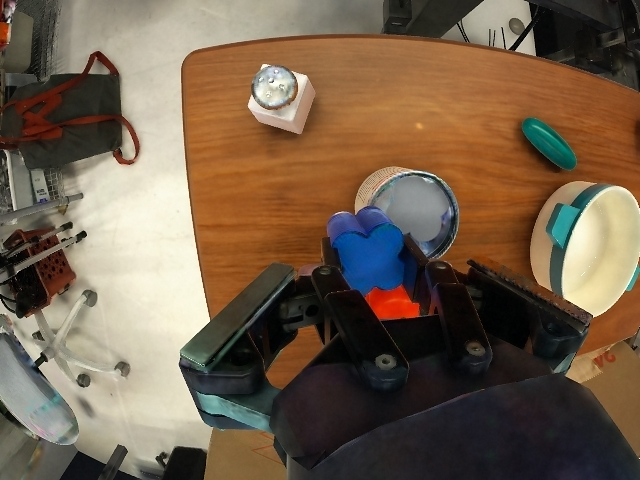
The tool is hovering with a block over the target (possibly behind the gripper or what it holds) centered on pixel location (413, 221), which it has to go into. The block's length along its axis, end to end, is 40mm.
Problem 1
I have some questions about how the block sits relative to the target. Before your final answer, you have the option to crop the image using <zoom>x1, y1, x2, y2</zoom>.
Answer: <zoom>150, 10, 500, 360</zoom>
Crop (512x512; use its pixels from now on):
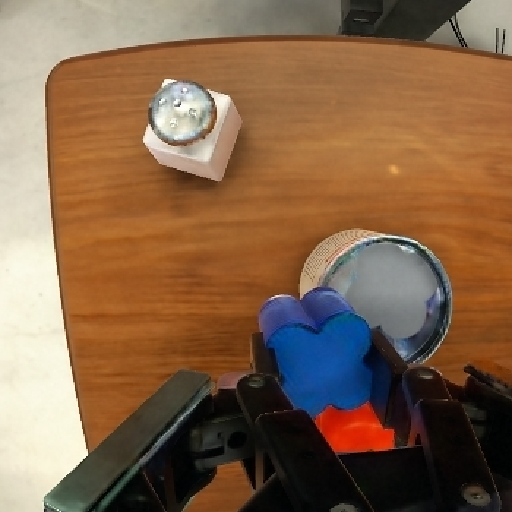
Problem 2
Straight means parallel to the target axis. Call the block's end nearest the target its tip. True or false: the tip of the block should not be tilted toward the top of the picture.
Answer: True
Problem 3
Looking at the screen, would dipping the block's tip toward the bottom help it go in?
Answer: Yes
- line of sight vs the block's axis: 20°
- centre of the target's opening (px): [386, 309]
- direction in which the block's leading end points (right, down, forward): [-0.04, -0.32, 0.95]
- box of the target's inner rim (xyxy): [321, 243, 446, 371]
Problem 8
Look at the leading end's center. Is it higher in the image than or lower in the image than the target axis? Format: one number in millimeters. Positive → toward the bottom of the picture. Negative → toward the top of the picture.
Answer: +9.8
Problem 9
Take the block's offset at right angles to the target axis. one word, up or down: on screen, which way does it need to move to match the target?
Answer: up
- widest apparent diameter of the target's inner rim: 131 px
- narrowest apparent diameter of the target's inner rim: 122 px
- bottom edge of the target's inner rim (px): [380, 372]
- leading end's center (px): [305, 332]
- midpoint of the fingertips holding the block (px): [314, 354]
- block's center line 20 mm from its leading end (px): [313, 348]
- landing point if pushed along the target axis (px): [304, 330]
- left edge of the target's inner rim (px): [320, 308]
